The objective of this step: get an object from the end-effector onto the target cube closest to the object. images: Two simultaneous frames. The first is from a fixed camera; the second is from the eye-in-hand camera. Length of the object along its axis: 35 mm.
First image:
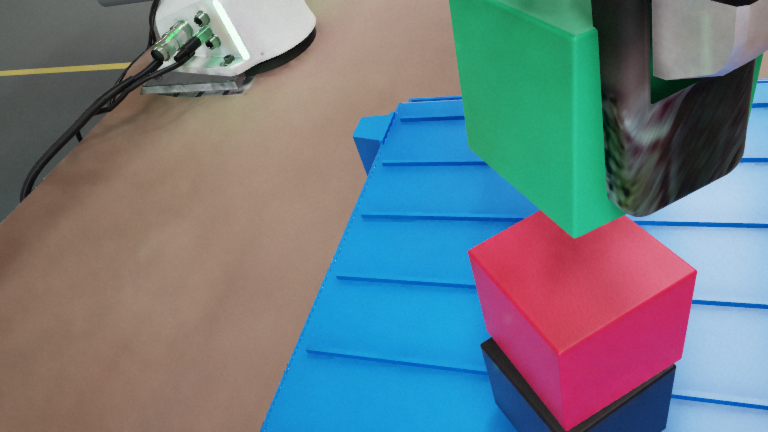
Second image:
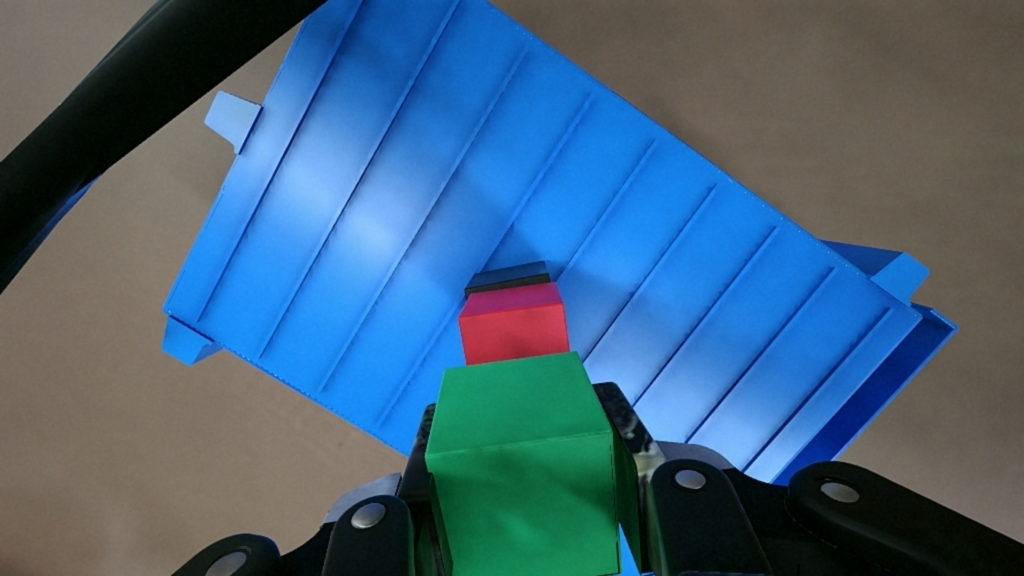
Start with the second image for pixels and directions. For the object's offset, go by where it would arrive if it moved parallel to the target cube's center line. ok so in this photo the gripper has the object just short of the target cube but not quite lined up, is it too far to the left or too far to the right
too far to the right
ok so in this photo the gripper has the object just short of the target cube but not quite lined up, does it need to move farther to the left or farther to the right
farther to the left
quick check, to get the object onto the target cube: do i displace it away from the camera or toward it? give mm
toward the camera, 5.2 mm
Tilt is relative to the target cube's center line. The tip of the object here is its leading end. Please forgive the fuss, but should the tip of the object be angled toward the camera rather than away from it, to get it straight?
No
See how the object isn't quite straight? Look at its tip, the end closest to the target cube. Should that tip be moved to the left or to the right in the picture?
Right
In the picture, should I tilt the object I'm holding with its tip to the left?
No
